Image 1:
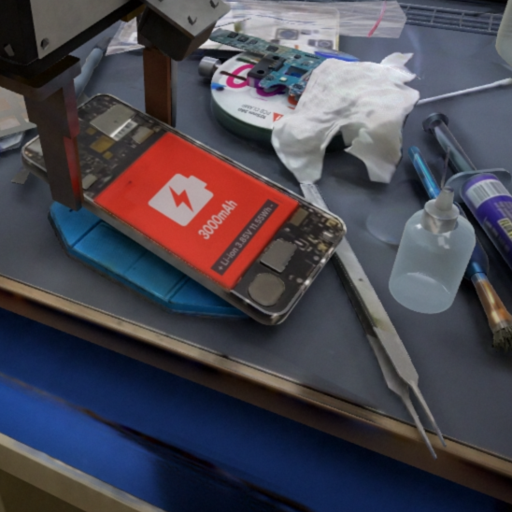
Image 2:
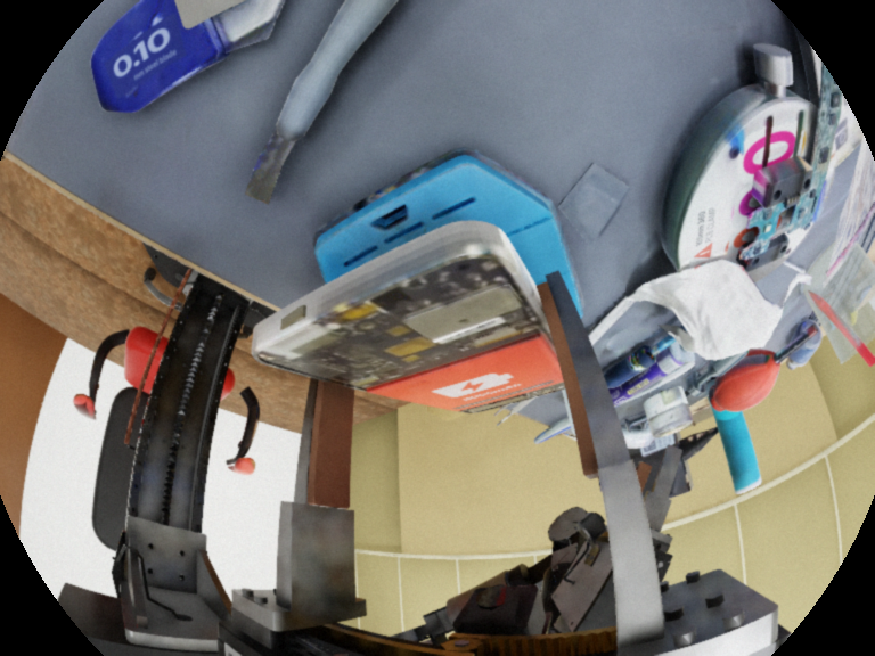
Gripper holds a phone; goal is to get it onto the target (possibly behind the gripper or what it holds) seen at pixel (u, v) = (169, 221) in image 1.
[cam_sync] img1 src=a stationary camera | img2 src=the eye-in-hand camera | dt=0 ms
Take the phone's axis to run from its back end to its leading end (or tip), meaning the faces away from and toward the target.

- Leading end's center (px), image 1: (174, 197)
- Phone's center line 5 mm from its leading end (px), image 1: (175, 190)
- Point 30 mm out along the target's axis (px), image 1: (169, 177)
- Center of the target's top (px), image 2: (469, 311)
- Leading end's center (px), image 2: (475, 359)
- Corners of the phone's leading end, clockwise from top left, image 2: (243, 330), (493, 191), (580, 369), (469, 401)
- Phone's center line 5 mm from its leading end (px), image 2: (477, 371)
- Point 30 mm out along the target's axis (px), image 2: (478, 376)
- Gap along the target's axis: 20.2 mm
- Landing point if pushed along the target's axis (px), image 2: (469, 318)
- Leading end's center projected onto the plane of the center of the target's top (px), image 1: (174, 226)
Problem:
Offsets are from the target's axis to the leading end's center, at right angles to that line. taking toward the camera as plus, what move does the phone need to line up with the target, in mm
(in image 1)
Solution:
-3.9 mm
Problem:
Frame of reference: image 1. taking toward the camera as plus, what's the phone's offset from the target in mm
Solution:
+3.9 mm
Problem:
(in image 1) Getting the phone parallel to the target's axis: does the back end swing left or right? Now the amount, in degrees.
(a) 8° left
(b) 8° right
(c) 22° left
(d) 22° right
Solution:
a
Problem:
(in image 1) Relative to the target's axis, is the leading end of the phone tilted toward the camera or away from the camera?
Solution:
Away
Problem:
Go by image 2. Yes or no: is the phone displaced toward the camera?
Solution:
No
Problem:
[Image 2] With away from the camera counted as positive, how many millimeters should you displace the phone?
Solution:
-4.5 mm
